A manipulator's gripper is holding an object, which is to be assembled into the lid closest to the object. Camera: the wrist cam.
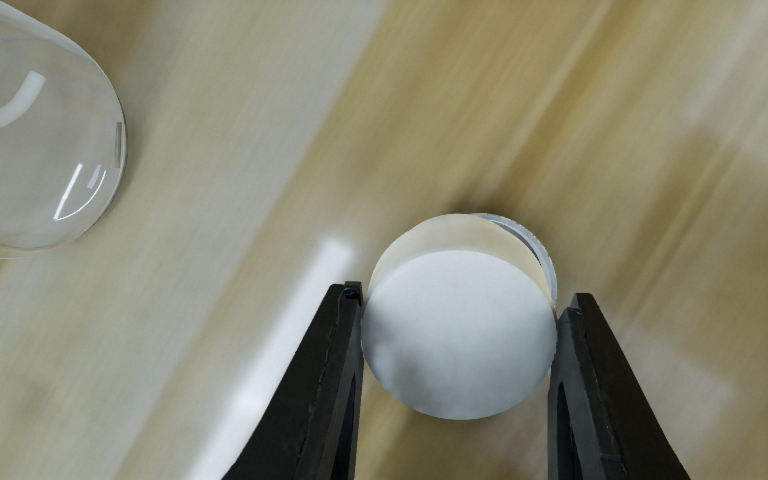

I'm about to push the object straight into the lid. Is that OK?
No. Swing the object's rear end 20.2° toward the top of the picture, pivoting on its leading end. Move the object 0.51 cm to the right and 0.29 cm toward the bottom of the picture. Then slide it straight in.
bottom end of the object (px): (457, 280)
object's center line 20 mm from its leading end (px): (457, 329)
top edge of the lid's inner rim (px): (479, 218)
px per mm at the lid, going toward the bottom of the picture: 4.5
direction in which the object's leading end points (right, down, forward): [0.11, -0.37, 0.92]
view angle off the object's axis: 25.4°
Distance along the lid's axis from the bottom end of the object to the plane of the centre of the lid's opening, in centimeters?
Hard to tell from nearly end-on: roughly 0.50 to 2.00 cm. A look from the side would settle it.
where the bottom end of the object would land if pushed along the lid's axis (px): (456, 276)
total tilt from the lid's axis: 20.2°
